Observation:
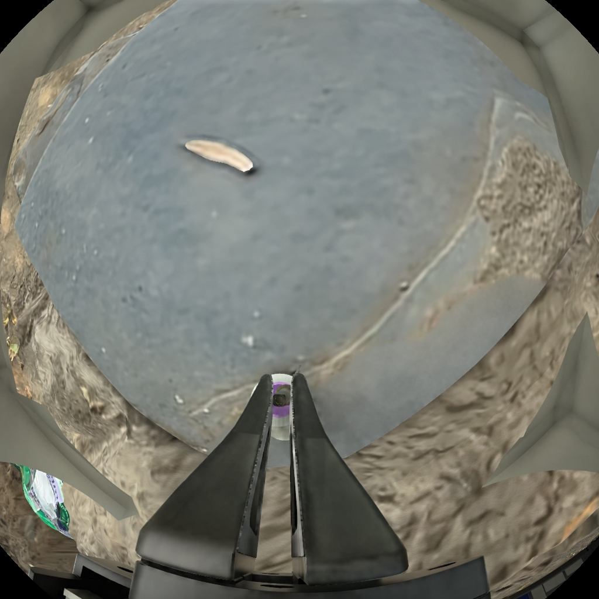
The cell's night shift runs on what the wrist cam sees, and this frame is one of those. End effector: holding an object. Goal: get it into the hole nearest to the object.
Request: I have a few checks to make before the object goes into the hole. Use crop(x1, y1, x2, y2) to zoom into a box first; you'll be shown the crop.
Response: crop(240, 330, 350, 440)
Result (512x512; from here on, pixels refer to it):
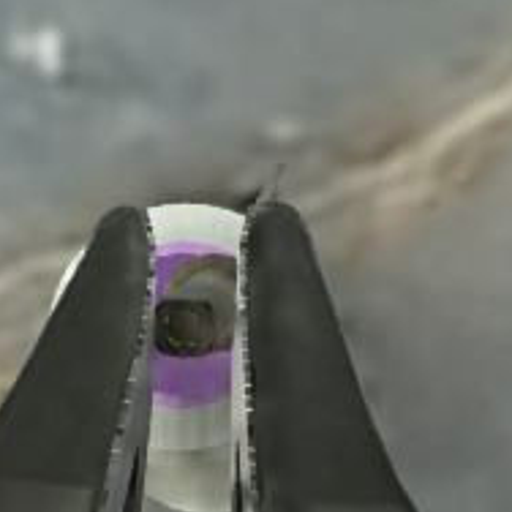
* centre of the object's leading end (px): (215, 300)
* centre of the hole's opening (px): (181, 323)
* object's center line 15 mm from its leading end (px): (194, 319)
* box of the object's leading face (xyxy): [166, 252, 264, 348]
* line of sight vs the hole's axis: 20°
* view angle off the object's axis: 10°
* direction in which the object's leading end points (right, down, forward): [0.07, 0.24, 0.97]
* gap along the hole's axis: 2.4 mm
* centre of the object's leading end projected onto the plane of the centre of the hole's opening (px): (217, 308)
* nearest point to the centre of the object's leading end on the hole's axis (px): (178, 315)
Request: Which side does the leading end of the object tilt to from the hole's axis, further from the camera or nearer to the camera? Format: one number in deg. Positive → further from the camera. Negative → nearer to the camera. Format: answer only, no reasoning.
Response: 25
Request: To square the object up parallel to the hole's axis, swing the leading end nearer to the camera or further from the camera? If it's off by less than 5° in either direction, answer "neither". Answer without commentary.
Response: nearer
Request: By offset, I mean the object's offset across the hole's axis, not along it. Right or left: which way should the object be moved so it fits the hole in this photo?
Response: left
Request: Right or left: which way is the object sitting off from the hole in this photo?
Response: right
